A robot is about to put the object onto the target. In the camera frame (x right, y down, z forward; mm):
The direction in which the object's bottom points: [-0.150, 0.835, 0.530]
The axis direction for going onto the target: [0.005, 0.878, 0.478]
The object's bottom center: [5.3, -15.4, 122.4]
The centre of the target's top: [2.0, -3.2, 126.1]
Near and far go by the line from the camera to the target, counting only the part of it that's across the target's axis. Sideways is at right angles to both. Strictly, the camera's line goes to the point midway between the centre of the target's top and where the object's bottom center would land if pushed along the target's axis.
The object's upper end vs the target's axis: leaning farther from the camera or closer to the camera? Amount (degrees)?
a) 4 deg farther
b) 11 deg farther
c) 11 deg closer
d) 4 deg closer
d
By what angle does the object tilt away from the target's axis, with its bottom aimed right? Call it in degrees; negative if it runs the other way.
-9
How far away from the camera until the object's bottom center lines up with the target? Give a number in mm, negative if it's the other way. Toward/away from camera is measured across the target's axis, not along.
-3
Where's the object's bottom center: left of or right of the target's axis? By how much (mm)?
Right, 3 mm
